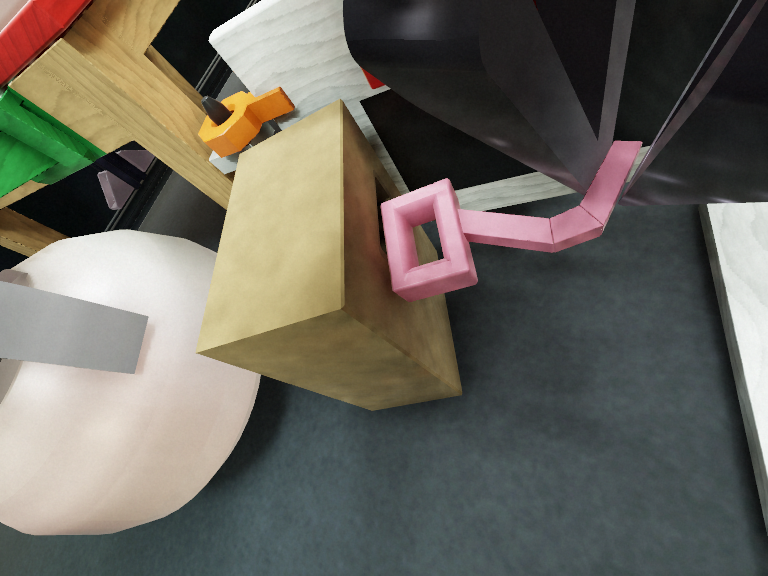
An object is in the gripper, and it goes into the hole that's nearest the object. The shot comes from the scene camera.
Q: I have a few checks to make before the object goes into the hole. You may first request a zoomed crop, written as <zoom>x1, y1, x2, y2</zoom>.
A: <zoom>330, 40, 700, 410</zoom>
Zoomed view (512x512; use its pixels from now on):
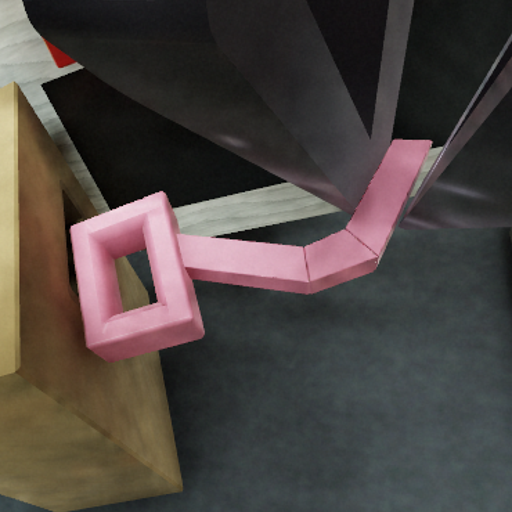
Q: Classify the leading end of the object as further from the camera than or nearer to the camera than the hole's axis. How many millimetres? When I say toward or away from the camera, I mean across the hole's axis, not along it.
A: 10.6 mm nearer
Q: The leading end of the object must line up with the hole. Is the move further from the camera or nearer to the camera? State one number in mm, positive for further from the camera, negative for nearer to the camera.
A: 10.6
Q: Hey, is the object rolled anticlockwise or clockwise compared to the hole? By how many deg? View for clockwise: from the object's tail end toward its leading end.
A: 9.2° anticlockwise
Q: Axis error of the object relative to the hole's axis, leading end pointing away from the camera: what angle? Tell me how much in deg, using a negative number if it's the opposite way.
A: 0.3
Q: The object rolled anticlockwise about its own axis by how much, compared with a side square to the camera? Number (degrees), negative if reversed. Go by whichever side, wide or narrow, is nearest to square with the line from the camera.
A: -28.9
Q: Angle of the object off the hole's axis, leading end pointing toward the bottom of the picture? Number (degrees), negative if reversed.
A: -1.0
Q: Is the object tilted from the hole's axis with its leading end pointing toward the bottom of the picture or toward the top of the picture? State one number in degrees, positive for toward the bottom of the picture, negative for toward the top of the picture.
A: -1.0
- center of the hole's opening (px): (77, 250)
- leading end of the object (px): (87, 294)
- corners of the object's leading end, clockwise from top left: (67, 224), (88, 249), (106, 365), (84, 350)
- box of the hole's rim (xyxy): [61, 186, 94, 316]
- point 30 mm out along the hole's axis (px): (201, 201)
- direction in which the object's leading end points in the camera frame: [-0.90, 0.26, 0.35]
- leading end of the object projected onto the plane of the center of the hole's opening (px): (80, 297)
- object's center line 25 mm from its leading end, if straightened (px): (199, 255)
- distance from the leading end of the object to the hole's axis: 14.7 mm
